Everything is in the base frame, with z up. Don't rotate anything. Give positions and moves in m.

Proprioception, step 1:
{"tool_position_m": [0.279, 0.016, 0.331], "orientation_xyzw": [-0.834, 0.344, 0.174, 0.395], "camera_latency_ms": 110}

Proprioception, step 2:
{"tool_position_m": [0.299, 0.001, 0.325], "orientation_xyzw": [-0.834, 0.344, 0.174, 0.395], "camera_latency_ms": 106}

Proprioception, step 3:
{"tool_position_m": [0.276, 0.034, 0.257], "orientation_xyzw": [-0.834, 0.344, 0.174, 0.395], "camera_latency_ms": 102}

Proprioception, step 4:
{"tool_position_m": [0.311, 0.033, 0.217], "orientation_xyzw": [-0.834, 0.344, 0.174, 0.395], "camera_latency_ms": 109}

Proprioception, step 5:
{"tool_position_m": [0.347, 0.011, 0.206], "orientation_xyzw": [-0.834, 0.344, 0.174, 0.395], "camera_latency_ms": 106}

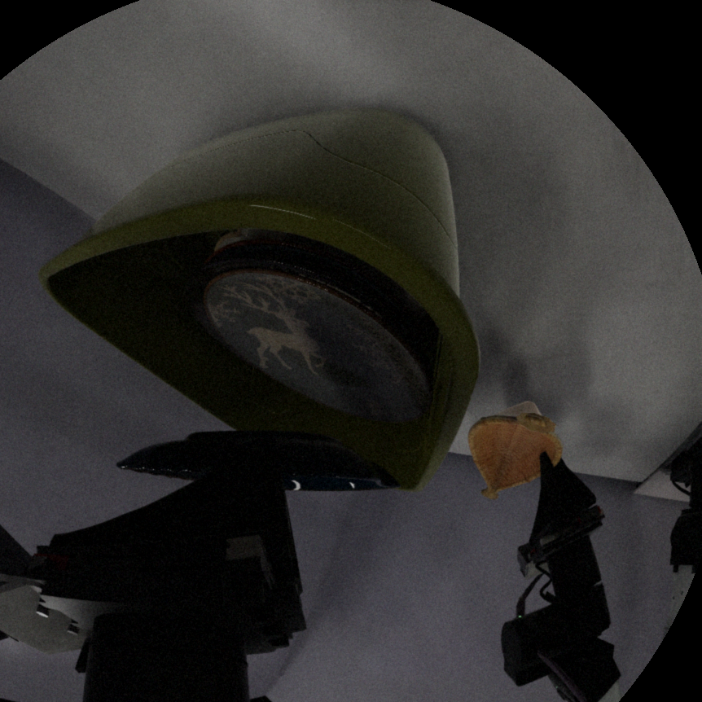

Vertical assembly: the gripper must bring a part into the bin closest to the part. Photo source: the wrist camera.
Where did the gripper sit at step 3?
[0.276, 0.034, 0.257]
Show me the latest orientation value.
[-0.834, 0.344, 0.174, 0.395]
